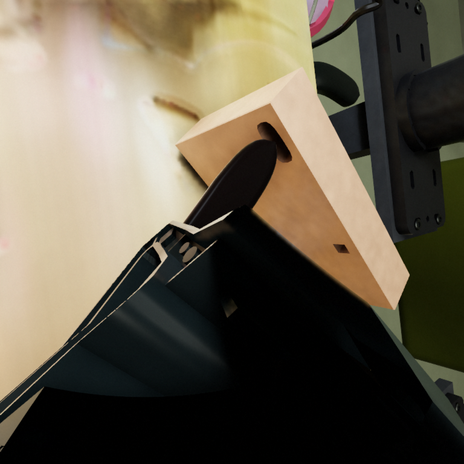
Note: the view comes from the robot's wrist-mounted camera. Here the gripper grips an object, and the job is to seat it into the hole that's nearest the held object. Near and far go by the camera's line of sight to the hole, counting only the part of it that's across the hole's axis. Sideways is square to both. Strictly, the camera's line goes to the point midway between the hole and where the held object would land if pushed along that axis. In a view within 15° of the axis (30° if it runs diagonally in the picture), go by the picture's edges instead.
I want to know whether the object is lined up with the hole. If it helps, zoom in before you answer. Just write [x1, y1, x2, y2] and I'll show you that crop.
[160, 60, 360, 260]
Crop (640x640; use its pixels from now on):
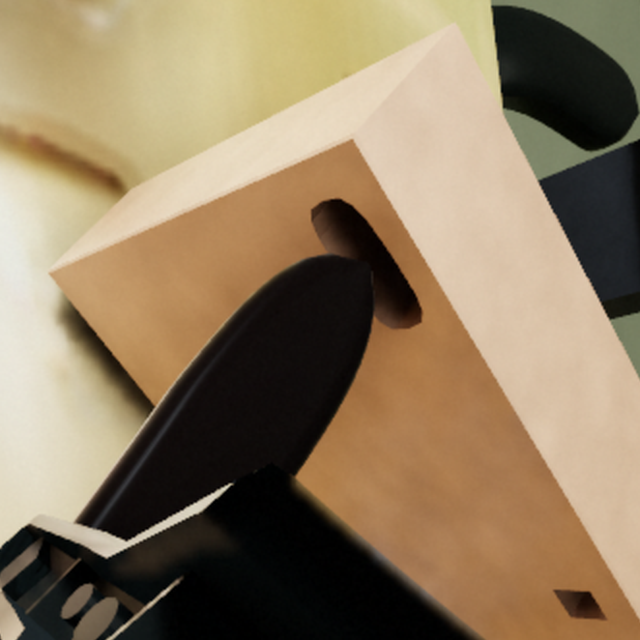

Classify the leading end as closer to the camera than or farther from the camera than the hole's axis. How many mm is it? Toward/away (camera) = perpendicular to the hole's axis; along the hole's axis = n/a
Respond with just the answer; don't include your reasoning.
5.5 mm closer

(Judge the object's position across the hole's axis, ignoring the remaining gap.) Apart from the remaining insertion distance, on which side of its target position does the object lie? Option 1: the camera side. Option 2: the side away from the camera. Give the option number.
1

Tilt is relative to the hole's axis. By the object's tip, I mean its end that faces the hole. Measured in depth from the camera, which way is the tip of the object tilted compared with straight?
Toward the camera

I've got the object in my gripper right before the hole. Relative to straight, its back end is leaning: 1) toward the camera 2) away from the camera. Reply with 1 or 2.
2
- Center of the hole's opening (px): (367, 266)
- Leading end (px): (353, 271)
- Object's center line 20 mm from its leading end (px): (253, 401)
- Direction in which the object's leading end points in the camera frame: [0.55, -0.75, 0.37]
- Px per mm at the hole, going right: 8.7
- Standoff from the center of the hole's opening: 6.5 mm
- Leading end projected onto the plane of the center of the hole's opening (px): (383, 235)
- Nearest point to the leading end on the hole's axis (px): (338, 301)
